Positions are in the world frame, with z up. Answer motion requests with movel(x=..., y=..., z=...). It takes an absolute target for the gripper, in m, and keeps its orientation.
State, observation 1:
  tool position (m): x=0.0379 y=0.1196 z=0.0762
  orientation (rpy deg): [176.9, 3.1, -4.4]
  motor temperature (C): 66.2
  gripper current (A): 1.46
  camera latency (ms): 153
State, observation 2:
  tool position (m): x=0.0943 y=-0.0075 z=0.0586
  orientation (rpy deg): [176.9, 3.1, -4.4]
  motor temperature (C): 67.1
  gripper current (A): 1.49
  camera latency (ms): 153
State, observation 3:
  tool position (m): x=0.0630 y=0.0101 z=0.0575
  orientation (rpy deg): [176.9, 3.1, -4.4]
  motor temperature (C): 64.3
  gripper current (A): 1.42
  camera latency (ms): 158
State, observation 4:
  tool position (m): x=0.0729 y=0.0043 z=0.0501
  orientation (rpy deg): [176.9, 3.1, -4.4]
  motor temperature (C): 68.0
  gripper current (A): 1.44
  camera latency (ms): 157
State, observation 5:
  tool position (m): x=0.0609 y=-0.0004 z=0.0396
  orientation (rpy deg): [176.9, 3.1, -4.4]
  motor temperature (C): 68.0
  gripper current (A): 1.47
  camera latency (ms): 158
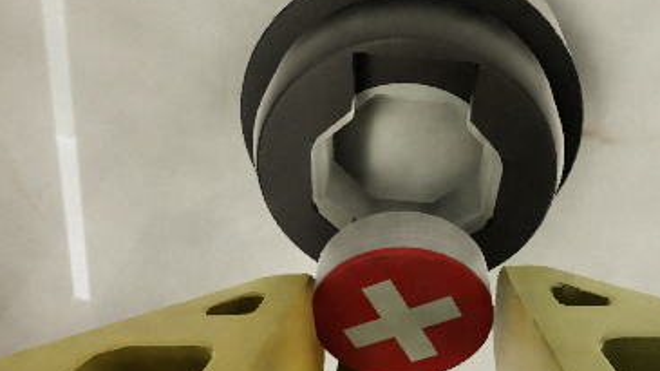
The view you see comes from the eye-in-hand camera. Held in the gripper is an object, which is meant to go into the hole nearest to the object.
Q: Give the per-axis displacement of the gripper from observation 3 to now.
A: x=-0.0021 y=-0.0105 z=-0.0179

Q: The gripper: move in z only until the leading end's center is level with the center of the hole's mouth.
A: movel(x=0.0609, y=-0.0004, z=0.0280)
